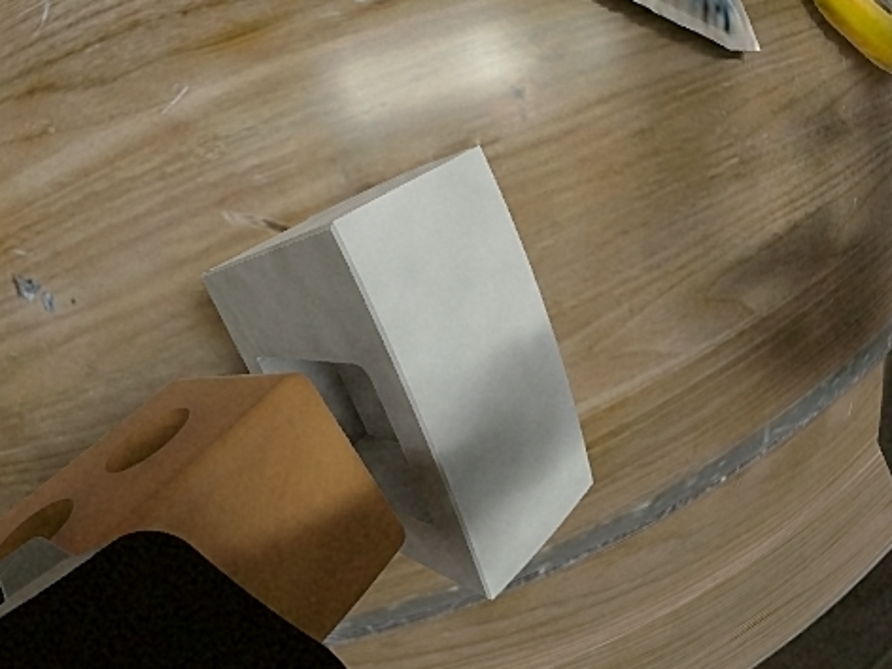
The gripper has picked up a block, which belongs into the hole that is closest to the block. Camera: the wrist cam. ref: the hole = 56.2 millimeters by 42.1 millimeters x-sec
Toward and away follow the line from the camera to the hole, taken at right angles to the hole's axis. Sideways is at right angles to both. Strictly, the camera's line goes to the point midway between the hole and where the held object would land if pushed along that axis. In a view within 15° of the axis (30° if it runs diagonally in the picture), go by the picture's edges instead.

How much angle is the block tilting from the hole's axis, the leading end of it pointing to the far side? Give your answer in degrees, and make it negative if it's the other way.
7.1
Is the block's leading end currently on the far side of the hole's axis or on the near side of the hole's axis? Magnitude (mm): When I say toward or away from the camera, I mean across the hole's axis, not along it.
near side, 14.0 mm
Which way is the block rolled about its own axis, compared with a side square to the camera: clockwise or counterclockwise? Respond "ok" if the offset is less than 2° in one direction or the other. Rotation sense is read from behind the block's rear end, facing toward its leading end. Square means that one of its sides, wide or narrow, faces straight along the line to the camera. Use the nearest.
clockwise
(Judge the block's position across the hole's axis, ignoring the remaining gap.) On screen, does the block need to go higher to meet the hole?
No
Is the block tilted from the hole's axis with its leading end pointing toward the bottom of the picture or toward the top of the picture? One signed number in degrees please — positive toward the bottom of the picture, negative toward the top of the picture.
-10.6
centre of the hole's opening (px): (334, 432)
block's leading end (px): (281, 445)
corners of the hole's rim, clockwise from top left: (254, 355), (363, 364), (435, 527), (315, 472)
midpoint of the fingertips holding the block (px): (92, 636)
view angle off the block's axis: 68.2°
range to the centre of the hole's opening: 13.1 cm
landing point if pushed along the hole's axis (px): (341, 404)
